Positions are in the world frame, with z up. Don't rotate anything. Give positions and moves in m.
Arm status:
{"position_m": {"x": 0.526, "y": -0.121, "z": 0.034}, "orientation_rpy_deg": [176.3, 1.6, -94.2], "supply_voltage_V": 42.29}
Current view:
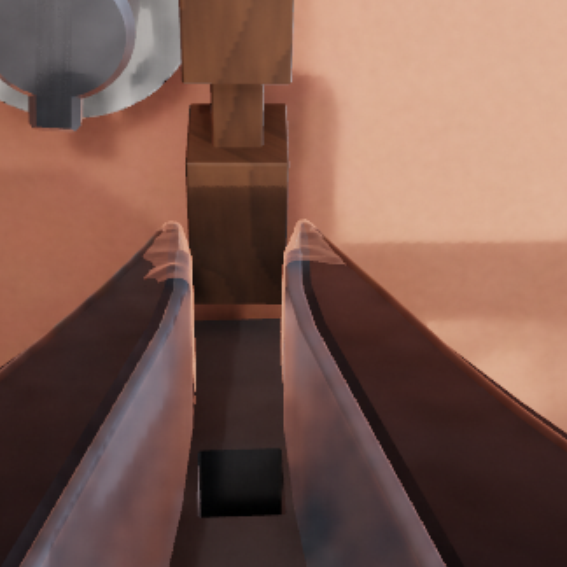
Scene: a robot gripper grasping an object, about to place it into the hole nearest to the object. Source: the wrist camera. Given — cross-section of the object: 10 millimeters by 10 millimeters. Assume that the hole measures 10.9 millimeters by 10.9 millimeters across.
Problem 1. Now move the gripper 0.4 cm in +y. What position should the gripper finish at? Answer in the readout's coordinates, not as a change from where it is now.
{"x": 0.526, "y": -0.117, "z": 0.034}
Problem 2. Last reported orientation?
[176.3, 1.6, -94.2]
